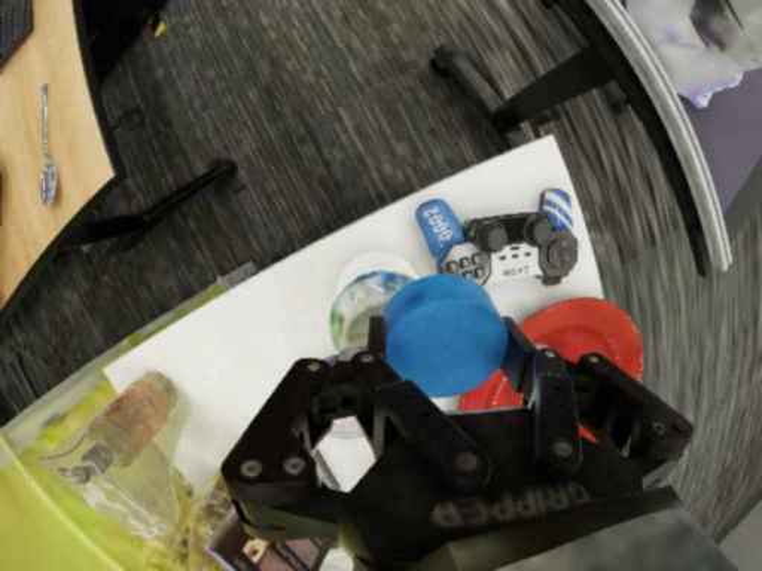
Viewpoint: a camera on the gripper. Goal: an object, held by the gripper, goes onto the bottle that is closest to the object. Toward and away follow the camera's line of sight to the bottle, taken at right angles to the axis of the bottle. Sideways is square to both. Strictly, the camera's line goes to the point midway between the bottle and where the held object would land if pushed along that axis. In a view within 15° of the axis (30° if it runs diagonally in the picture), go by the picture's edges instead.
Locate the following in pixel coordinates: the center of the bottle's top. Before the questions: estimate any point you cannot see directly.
(387, 346)
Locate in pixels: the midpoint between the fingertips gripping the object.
(438, 329)
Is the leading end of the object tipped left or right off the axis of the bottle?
Right
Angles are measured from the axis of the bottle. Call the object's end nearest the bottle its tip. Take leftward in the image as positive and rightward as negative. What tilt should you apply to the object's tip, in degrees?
7.0°
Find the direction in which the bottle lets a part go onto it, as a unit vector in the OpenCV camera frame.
[-0.05, -0.24, 0.97]
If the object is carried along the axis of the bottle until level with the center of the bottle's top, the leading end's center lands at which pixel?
(433, 316)
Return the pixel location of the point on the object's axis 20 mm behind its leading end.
(445, 352)
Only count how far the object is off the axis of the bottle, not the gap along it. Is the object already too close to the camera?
Yes
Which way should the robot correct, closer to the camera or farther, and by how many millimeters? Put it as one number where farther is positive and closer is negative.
+7 mm
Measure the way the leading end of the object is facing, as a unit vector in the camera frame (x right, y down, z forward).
[-0.02, -0.49, 0.87]
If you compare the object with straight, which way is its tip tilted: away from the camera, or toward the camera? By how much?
Toward the camera, 14.5 degrees
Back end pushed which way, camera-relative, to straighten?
Toward the camera.
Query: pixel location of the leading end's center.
(438, 326)
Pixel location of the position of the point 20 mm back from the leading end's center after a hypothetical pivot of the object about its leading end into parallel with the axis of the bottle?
(448, 341)
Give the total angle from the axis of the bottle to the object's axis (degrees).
16.1 degrees
